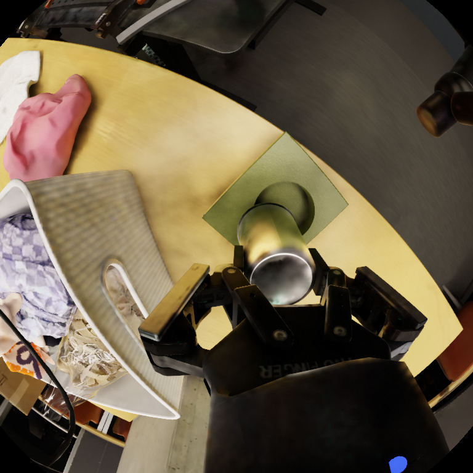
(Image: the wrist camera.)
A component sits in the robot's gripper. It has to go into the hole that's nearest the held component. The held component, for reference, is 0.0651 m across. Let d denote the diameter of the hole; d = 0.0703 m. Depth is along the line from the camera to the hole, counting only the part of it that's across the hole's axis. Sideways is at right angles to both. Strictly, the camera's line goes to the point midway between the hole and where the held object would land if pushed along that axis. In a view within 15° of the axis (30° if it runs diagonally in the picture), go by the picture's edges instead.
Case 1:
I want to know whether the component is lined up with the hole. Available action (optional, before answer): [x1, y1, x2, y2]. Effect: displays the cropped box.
[200, 160, 350, 310]
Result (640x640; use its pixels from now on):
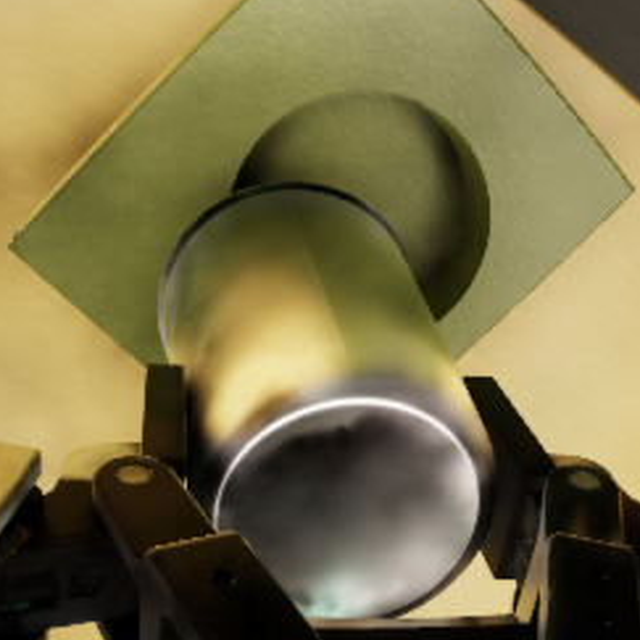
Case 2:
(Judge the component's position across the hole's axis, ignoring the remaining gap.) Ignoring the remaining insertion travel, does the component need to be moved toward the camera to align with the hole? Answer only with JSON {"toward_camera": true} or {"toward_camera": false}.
{"toward_camera": true}
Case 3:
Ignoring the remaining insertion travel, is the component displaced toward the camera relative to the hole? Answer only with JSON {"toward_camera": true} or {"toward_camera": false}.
{"toward_camera": false}
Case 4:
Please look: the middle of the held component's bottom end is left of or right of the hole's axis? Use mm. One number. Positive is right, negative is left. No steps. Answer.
-26
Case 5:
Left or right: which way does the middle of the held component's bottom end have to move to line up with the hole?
Right
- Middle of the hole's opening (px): [362, 225]
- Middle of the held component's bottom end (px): [288, 308]
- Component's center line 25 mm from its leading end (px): [301, 349]
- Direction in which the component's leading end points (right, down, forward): [0.03, -0.38, 0.92]
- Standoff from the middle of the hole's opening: 13 mm
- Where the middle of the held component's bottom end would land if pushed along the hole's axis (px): [283, 291]
